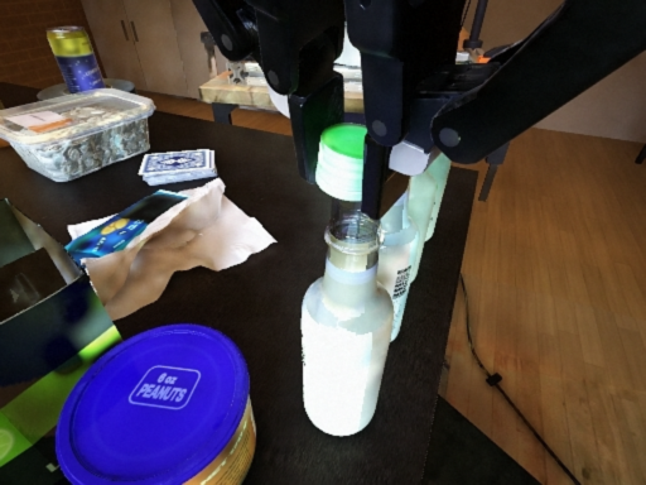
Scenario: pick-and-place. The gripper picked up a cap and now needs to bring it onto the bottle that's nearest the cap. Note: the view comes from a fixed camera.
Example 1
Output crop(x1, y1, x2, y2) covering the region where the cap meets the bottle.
crop(280, 110, 410, 240)
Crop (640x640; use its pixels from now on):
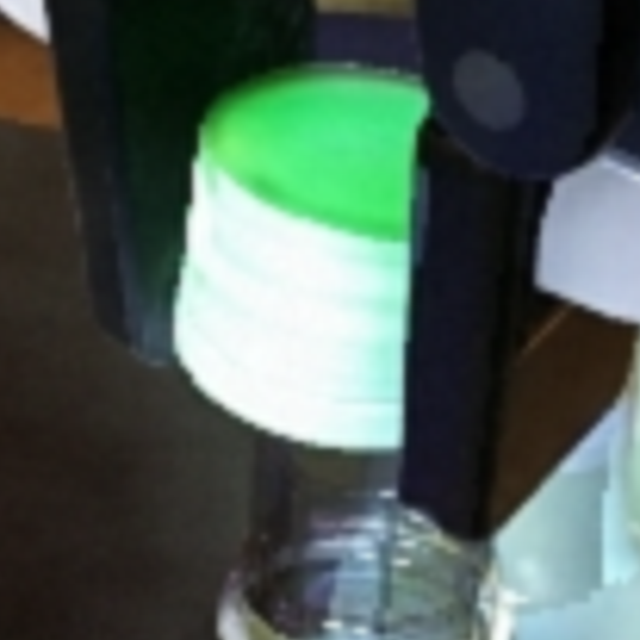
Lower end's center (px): (336, 350)
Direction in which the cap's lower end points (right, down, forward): [-0.12, 0.71, 0.69]
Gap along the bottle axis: 7.4 mm
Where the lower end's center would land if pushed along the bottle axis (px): (331, 432)
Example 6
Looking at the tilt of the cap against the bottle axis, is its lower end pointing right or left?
Left
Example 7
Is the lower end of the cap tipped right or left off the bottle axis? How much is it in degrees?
6 degrees left
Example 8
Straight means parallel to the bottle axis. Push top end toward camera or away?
away
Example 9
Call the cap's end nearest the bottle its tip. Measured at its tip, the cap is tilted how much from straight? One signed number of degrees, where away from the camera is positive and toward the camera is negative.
+5°
